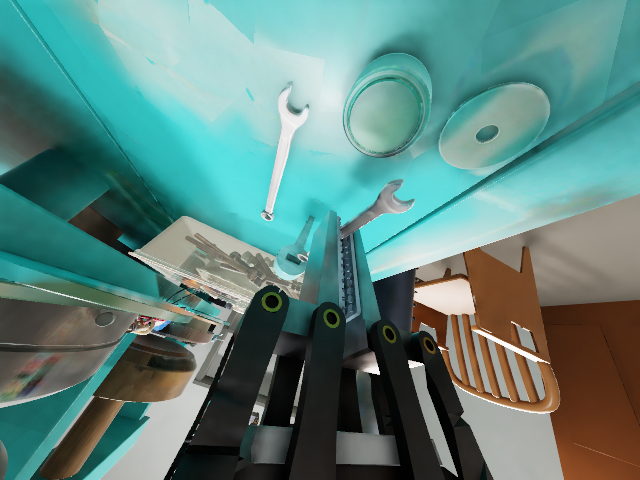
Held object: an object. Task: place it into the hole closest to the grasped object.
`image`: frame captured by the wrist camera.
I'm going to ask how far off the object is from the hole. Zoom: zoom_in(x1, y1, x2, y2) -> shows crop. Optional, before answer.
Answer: zoom_in(260, 230, 360, 330)
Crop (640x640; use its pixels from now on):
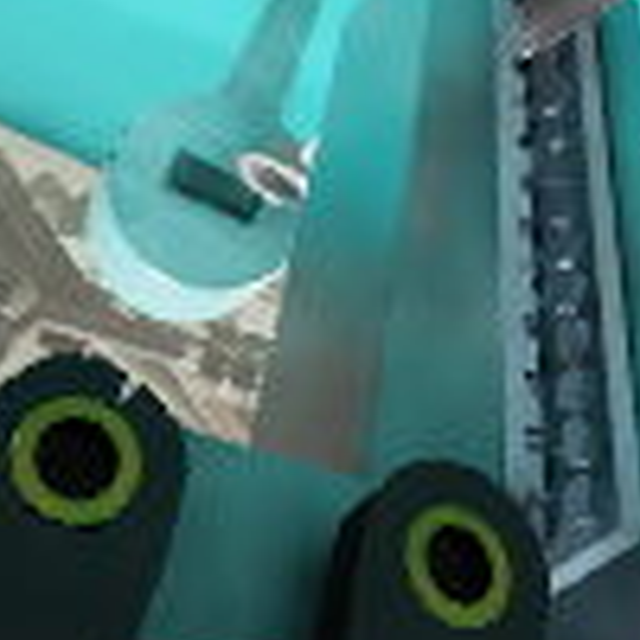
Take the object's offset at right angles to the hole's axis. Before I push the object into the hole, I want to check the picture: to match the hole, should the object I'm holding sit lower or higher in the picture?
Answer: lower
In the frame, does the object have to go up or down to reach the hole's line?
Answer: It has to go down in the frame.
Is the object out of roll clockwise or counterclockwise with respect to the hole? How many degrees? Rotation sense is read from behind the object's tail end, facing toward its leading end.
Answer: Clockwise, 11 deg
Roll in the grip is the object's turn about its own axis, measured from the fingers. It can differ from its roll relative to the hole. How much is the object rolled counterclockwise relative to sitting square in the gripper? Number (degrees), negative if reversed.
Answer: -18
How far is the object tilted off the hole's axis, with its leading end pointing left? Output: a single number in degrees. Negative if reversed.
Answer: 4
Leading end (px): [266, 180]
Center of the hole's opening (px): [214, 187]
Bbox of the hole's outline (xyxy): [159, 147, 267, 228]
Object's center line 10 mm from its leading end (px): [292, 162]
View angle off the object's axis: 24 deg
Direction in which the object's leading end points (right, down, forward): [-0.41, 0.32, 0.85]
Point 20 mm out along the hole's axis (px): [252, 139]
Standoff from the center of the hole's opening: 1 mm
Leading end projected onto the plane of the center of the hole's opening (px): [264, 183]
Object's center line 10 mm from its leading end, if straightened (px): [287, 157]
